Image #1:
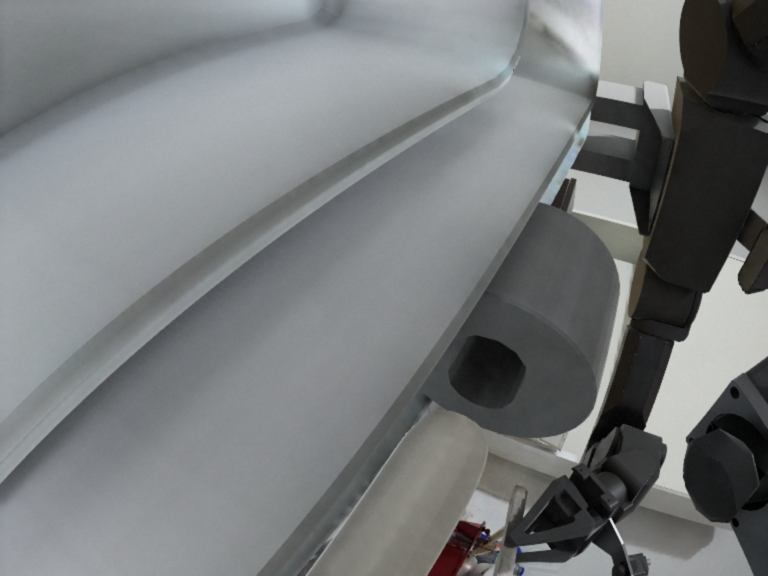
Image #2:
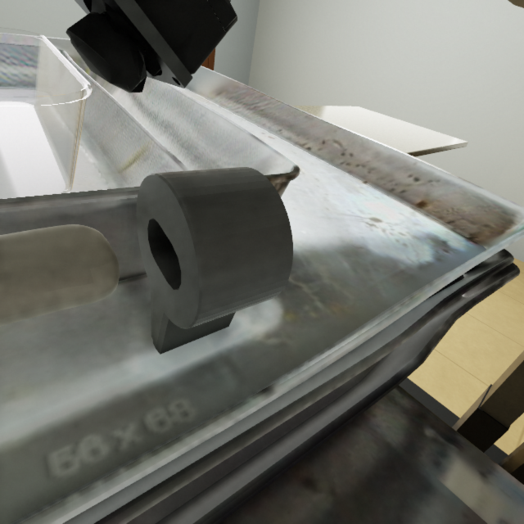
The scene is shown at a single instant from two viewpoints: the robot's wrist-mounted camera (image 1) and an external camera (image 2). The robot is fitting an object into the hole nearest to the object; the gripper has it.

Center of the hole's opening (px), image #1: (484,376)
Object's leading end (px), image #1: (460,427)
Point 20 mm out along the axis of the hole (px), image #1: (442,452)
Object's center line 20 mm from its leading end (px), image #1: (408,516)
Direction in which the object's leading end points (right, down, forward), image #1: [0.53, -0.66, 0.54]
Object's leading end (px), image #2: (112,256)
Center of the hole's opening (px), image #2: (163,253)
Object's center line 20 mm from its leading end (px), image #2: (34,274)
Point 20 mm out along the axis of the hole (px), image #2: (96,268)
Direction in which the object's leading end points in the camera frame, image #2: [0.78, -0.25, 0.58]
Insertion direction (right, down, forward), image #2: [0.80, -0.22, 0.56]
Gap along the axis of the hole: 14.7 mm
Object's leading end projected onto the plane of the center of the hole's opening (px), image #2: (160,246)
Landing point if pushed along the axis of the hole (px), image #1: (489,371)
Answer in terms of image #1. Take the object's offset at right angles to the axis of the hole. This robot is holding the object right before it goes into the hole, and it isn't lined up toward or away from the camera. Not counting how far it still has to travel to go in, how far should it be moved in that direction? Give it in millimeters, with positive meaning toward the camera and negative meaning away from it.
-2.7 mm
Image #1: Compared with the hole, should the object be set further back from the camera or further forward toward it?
Further back
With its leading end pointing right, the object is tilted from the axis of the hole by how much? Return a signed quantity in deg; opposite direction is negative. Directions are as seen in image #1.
0
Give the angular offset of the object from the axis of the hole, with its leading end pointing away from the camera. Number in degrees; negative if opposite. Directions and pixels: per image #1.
-3
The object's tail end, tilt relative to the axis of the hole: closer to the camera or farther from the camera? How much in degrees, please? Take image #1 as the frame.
Farther, 3 degrees
